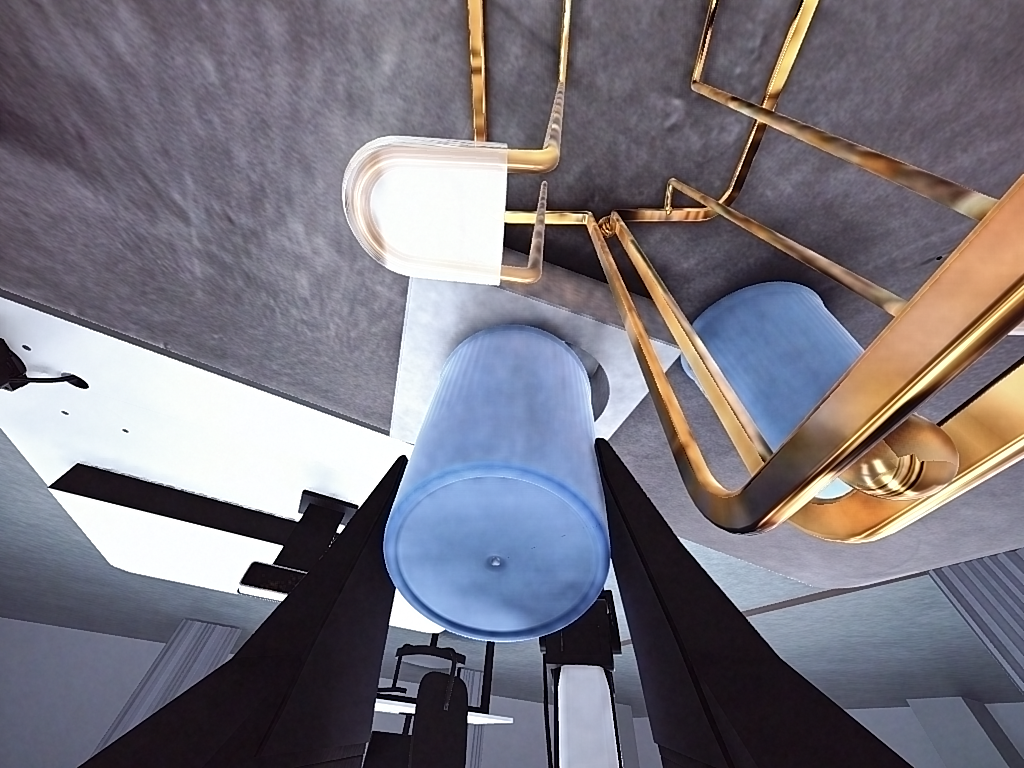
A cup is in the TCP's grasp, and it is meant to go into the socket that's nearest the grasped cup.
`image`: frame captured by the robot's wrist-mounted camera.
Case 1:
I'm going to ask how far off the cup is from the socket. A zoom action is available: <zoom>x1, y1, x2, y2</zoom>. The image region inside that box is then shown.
<zoom>240, 198, 810, 768</zoom>
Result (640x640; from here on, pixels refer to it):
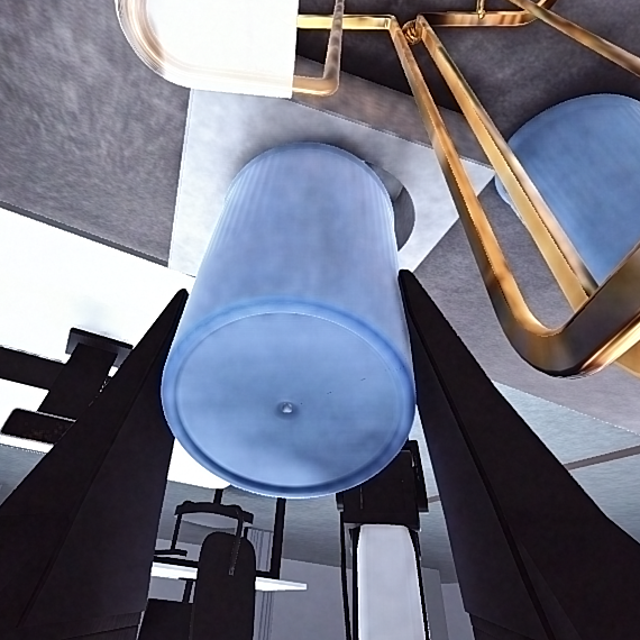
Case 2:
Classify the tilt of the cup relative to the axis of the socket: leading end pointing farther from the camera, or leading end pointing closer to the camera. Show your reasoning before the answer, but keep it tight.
If it were straight, the cup would be seen about 45° from end-on
It's seen about 22° from end-on
Its rear end leans 45 - 22 = 23° closer to the camera, so its leading end points farther from the camera
So: farther
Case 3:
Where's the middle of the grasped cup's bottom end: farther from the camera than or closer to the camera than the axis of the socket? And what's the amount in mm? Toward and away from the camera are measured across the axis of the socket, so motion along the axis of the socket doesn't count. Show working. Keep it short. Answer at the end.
Leading end at (306, 228), socket at (333, 223)
Gap along the axis ≈ 16.3 mm
Pushed straight in, it lands at (308, 206)
Its miss has a component of 16.1 px closer to the camera
Scale that way ≈ 1.39 px/mm
Offset = 16.1 / 1.39 = 11.6 mm
So: 11.6 mm closer
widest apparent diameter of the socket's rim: 161 px
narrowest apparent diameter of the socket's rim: 117 px
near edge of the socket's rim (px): (338, 156)
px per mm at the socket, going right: 1.9
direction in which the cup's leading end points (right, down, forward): [0.04, -0.32, 0.95]
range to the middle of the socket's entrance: 20.3 cm
